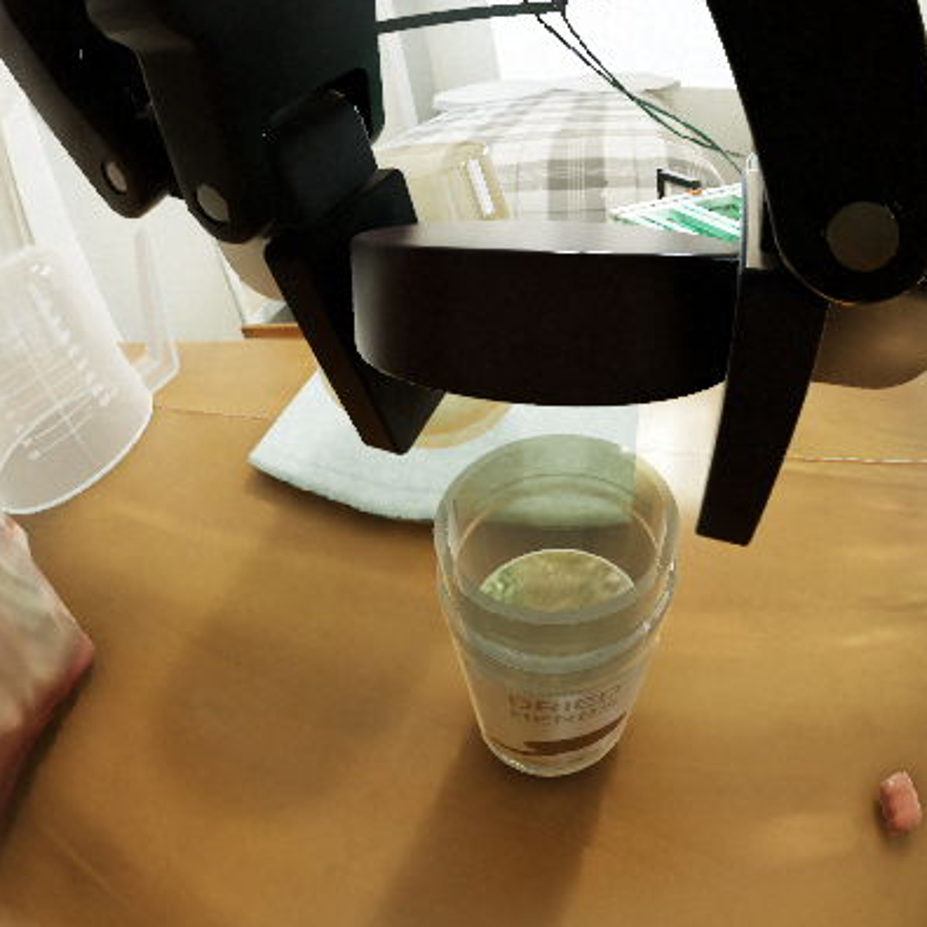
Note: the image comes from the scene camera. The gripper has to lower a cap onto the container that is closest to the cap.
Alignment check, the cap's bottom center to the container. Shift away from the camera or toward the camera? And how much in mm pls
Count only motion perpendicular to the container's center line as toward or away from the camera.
away, 0.1 mm
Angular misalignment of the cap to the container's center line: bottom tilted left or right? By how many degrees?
left, 6°
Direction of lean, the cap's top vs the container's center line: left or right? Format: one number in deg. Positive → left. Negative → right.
-6
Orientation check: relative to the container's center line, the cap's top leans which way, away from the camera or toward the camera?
away
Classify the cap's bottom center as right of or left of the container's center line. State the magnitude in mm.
left, 0.1 mm
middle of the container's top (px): (556,515)
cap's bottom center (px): (547,334)
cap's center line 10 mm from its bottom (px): (549,248)
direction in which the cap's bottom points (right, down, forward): [0.04, 0.93, 0.35]
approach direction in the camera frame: [0.20, 0.81, 0.56]
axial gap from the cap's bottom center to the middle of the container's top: 32.1 mm
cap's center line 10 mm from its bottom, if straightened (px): (540,254)
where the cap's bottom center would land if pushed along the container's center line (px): (555,515)
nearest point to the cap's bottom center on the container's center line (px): (548,334)
